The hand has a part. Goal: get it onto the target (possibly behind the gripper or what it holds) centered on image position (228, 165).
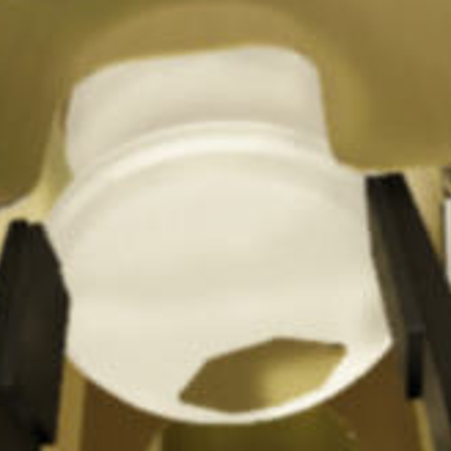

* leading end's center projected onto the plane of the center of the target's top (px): [227, 165]
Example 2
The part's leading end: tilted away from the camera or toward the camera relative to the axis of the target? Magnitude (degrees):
away, 11°
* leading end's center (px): [226, 285]
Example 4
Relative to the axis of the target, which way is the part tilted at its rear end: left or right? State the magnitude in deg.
right, 2°
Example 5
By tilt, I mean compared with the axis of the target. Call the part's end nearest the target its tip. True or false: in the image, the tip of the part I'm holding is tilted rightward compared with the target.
False
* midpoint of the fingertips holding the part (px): [209, 234]
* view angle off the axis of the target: 44°
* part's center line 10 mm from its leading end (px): [227, 314]
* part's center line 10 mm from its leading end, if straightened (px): [226, 320]
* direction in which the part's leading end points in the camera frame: [-0.05, -0.52, 0.85]
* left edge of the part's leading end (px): [38, 285]
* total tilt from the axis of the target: 11°
